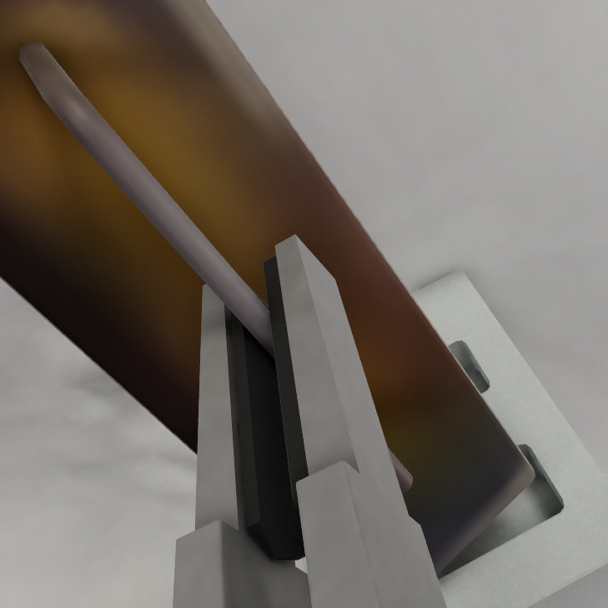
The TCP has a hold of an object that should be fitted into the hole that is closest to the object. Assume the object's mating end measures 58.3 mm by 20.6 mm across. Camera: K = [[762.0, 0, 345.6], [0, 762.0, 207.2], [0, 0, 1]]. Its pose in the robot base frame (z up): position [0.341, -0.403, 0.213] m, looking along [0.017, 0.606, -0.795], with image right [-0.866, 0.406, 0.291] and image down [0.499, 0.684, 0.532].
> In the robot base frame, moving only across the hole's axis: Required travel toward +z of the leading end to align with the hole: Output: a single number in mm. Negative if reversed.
-6.0
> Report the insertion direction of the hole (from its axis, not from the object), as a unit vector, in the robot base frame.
[0.02, 1.00, 0.00]
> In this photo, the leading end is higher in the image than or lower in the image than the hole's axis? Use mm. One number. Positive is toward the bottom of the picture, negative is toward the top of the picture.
6.3
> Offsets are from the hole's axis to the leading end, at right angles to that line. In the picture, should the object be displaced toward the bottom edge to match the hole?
No
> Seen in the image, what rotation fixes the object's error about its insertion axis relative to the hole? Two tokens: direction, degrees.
clockwise 14
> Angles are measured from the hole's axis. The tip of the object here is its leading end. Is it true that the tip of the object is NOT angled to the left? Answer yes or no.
yes
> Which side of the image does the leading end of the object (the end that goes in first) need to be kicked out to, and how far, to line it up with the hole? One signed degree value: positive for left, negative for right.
7°
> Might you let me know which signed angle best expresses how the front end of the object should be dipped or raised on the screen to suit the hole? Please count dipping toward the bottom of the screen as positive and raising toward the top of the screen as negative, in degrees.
-4°
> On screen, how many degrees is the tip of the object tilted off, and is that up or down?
4°, down
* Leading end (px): [445, 527]
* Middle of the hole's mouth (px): [454, 523]
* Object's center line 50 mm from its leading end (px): [360, 429]
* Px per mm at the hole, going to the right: 3.3
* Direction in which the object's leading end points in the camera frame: [0.49, 0.70, 0.51]
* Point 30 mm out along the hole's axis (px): [422, 475]
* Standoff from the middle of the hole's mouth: 11.3 mm
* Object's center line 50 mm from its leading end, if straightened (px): [382, 436]
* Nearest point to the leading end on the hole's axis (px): [443, 506]
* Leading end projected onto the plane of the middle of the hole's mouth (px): [457, 544]
